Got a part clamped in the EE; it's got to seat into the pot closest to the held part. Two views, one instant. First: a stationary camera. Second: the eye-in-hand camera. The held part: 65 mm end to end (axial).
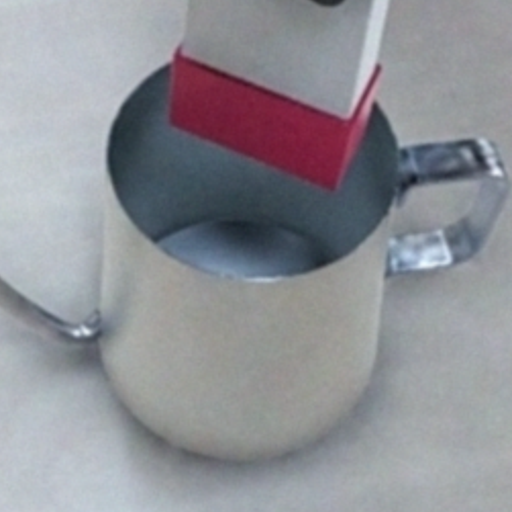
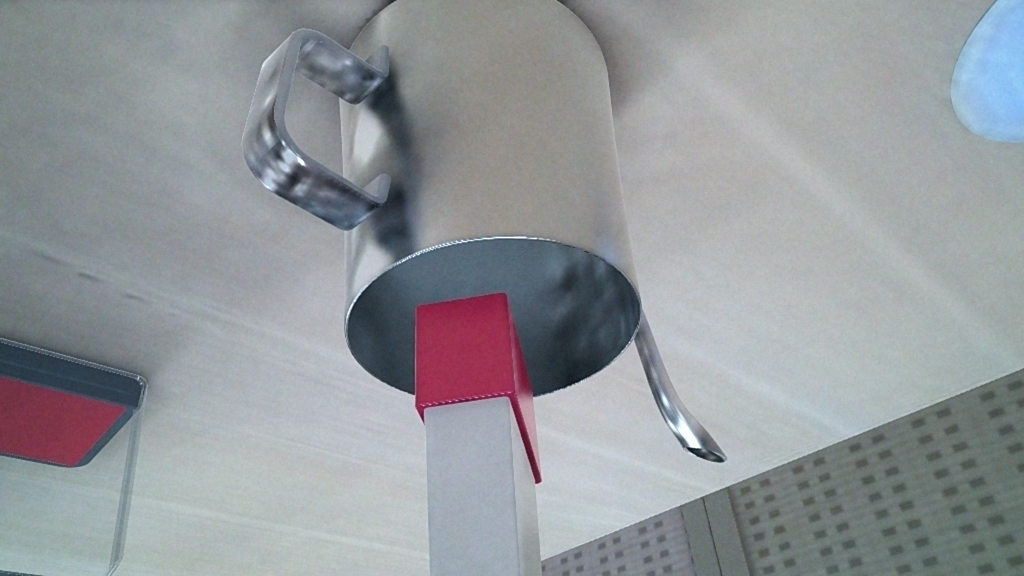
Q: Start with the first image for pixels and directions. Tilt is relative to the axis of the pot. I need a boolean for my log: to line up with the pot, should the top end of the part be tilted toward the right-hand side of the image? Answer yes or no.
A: no

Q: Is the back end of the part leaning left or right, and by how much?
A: Right, 2°

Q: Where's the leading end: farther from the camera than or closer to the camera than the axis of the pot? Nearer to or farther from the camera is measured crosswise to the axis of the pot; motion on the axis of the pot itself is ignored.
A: farther

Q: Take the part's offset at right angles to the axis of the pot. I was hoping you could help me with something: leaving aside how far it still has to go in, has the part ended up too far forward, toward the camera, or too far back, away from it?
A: back

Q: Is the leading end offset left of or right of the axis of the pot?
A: right

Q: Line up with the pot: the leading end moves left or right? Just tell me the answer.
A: left

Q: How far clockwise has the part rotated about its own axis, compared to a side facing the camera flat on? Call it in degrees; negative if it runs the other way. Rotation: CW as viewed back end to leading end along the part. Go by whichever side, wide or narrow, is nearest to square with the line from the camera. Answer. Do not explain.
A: 16

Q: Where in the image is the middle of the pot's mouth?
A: (252, 153)

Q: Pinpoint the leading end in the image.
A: (265, 128)

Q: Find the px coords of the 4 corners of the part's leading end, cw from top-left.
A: (202, 68), (364, 132), (334, 193), (167, 124)

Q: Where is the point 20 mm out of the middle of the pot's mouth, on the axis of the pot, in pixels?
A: (257, 94)

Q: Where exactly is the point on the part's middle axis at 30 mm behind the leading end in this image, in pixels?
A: (281, 34)

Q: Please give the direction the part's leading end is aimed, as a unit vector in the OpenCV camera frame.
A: [-0.03, 0.60, 0.80]

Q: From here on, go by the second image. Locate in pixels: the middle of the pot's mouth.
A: (495, 332)

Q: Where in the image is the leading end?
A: (479, 353)

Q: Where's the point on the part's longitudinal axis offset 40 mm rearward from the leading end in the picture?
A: (489, 541)

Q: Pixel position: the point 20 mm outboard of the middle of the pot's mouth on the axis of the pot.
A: (502, 416)

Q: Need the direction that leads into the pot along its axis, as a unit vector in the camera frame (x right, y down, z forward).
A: [-0.08, -0.80, 0.60]

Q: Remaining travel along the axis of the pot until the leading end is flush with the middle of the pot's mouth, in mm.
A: 5.4 mm

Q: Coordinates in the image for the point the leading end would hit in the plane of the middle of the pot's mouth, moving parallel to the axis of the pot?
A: (477, 331)

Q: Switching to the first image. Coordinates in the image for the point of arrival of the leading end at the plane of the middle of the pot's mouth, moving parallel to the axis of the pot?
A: (264, 143)

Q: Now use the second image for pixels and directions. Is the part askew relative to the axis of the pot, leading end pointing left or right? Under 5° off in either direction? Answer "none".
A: none
